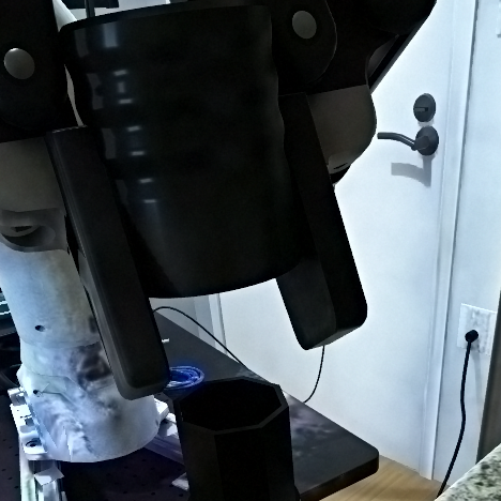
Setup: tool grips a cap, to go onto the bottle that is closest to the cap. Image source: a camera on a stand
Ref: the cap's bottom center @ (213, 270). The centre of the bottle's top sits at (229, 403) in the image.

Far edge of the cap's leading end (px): (211, 252)
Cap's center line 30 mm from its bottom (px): (171, 60)
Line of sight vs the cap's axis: 78°
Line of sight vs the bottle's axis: 62°
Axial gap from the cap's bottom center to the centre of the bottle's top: 30.2 mm
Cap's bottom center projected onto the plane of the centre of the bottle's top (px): (233, 421)
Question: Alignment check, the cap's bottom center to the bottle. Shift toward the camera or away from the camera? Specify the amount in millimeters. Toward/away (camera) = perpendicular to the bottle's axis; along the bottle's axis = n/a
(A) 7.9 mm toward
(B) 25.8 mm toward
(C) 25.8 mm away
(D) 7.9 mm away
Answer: D
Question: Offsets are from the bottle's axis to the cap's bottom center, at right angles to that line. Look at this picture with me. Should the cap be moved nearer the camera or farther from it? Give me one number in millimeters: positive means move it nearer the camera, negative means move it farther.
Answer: -7.9 mm
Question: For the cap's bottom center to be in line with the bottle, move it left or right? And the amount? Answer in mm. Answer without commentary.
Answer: Left, 0.4 mm
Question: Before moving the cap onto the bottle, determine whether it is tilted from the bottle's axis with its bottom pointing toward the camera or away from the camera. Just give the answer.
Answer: Toward
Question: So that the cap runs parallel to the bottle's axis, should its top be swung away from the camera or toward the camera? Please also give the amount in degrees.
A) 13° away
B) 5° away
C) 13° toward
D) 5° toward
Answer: D
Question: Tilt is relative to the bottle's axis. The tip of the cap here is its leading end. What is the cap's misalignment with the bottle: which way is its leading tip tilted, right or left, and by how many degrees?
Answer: Right, 4 degrees
